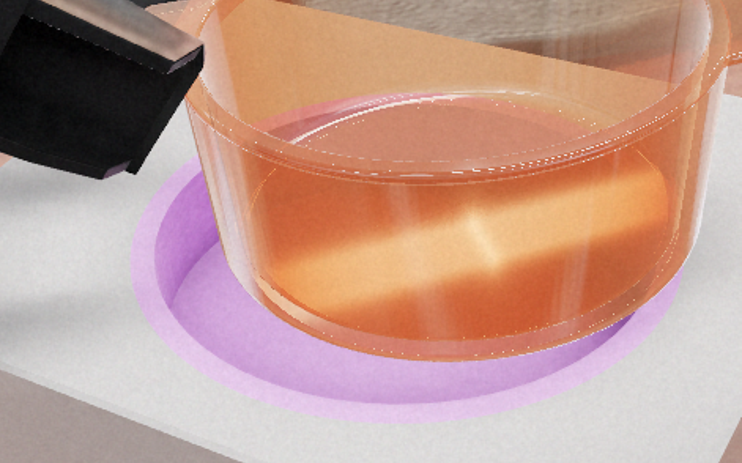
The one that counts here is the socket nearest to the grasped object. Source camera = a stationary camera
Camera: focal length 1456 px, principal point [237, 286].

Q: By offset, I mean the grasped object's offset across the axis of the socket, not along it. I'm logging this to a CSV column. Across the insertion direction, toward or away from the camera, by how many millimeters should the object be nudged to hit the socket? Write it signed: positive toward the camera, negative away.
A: 3.0
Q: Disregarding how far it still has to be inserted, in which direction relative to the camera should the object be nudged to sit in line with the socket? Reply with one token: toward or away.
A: toward
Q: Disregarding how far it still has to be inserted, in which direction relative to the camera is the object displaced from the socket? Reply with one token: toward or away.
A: away
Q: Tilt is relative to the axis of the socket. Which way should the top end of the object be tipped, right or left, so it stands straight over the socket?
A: It should be tipped right.
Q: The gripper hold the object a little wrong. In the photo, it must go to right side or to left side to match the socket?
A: Left side
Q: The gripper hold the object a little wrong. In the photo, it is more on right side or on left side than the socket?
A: Right side
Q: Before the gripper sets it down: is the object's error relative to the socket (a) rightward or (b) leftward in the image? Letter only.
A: a
